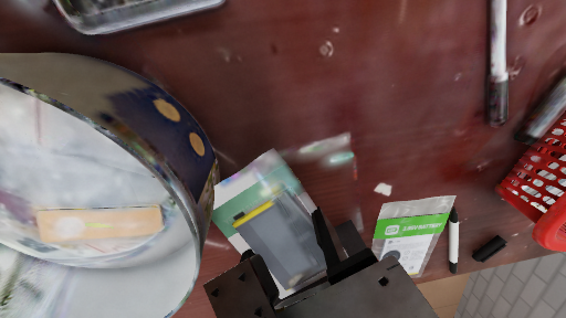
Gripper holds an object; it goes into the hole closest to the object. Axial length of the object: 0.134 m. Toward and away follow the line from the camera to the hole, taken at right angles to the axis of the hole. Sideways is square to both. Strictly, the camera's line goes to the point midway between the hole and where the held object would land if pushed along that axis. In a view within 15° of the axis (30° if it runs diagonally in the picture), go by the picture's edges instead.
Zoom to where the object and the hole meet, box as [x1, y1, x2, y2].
[170, 88, 400, 318]
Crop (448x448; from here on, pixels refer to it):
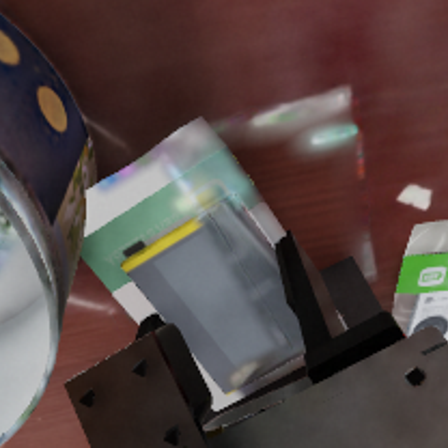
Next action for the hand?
Swing the object's rear end 15° to the near side, pivoting on its leading end. Shift the object 9 mm left. Then slide it straight in.
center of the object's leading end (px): (284, 376)
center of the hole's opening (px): (276, 396)
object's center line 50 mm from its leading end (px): (228, 304)
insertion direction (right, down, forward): [0.47, 0.77, 0.43]
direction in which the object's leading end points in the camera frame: [0.57, 0.80, 0.19]
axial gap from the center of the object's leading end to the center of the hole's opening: 6 mm
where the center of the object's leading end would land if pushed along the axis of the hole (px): (289, 383)
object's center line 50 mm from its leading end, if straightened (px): (239, 319)
